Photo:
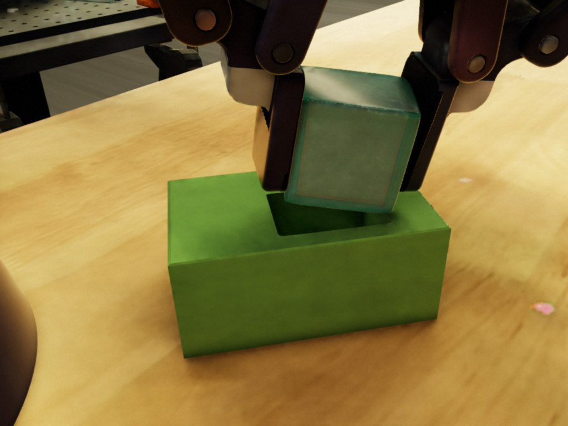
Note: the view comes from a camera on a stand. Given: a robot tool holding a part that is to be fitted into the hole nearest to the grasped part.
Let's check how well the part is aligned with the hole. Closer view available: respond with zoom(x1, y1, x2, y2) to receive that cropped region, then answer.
zoom(230, 60, 500, 330)
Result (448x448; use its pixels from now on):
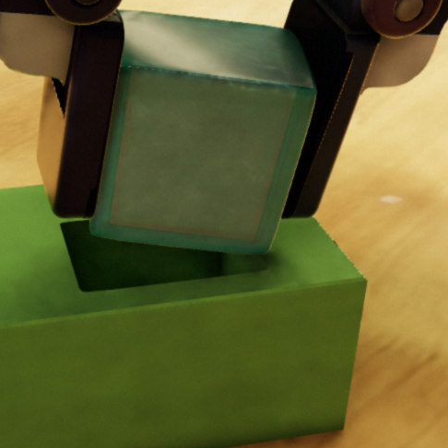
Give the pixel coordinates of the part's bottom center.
(173, 209)
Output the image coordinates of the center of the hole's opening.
(158, 245)
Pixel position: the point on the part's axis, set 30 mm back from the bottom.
(205, 67)
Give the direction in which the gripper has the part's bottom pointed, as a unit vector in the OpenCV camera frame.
[-0.12, 0.78, 0.62]
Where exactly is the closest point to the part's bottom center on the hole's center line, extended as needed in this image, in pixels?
(159, 214)
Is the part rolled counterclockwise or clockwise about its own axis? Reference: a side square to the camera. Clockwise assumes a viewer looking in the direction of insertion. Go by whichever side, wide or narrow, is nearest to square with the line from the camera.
counterclockwise
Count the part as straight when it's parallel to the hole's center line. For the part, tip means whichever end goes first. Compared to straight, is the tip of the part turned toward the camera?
No
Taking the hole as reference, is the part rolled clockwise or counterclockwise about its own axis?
clockwise
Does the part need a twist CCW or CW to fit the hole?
It needs a 10° twist CCW.
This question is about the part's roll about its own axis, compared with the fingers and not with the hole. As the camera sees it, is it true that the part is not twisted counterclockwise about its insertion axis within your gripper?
Yes
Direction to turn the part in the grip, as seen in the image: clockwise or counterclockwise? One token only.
counterclockwise
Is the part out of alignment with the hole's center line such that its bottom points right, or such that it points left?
left
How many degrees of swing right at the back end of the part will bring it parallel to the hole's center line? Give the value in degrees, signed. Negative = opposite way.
-9
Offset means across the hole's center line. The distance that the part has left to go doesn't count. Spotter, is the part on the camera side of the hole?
No
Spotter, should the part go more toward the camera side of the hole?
Yes
